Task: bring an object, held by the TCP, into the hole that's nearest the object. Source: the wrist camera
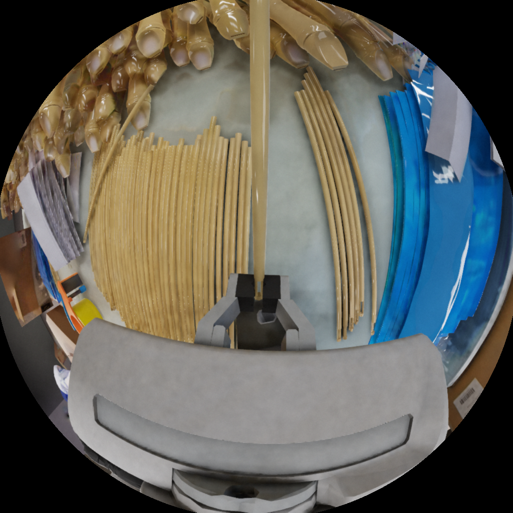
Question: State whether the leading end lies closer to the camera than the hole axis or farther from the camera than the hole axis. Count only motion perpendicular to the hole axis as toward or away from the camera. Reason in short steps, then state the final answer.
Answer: Leading end at [258, 298], hole at [266, 315]
Gap along the axis ≈ 15.4 mm
Pushed straight in, it lands at [263, 308]
Its miss has a component of 7.8 px farther from the camera
Scale that way ≈ 1.21 px/mm
Offset = 7.8 / 1.21 = 6.4 mm
Final answer: Farther
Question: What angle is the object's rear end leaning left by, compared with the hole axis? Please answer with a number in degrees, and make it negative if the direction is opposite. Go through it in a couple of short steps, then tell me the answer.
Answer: Leading end at [258, 298]
50 mm back along its center line: [259, 238]
If it were straight, that would be at [234, 241]
The difference has a component of 23.9 px right
At about 2.19 px/mm, that's 23.9 / 2.19 = 10.9 mm
Its rear end leans asin(10.9 / 50) = 13° that way, so its leading end points left
Final answer: -13
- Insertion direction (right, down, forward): [0.23, 0.68, 0.69]
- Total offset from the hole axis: 6.5 mm
